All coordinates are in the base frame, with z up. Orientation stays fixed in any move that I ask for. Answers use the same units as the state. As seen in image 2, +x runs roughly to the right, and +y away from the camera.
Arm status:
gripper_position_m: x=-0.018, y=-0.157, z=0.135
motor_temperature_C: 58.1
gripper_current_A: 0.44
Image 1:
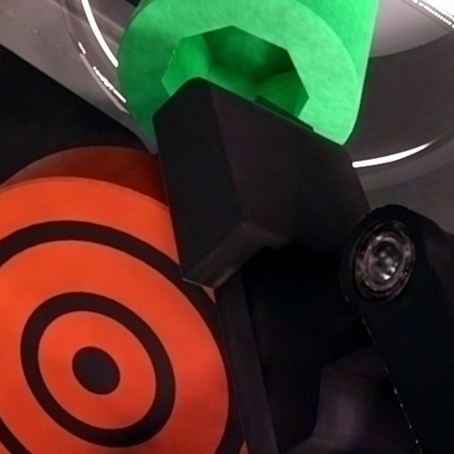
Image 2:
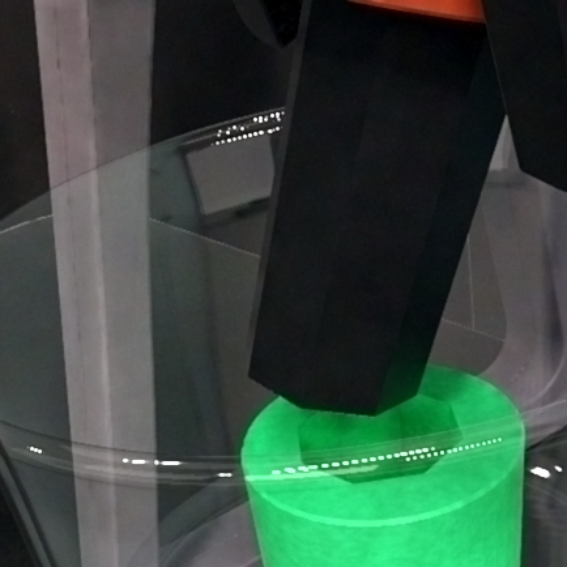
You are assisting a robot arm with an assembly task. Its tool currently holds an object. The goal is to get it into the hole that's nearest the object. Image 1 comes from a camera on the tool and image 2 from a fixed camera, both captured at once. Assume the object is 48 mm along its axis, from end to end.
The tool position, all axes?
x=-0.018, y=-0.157, z=0.135

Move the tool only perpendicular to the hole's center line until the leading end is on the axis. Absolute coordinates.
x=-0.013, y=-0.153, z=0.135
